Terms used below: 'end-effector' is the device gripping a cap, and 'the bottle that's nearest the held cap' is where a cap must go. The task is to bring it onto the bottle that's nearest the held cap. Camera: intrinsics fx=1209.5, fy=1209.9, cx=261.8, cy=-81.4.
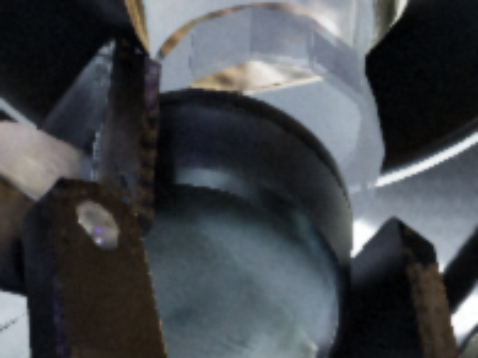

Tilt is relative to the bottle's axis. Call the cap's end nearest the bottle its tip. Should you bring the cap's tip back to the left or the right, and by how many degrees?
The left, 5°
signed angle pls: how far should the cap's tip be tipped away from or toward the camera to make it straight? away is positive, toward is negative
+6°
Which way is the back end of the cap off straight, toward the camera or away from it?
Away from the camera, by 6°.
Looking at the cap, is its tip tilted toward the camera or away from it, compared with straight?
toward
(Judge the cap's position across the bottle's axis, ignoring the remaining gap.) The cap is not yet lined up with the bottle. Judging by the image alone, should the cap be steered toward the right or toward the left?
Toward the right
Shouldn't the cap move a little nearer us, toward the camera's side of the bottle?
Yes
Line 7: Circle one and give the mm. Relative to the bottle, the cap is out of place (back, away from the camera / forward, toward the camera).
Back, away from the camera, 4 mm
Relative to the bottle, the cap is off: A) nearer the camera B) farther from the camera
B
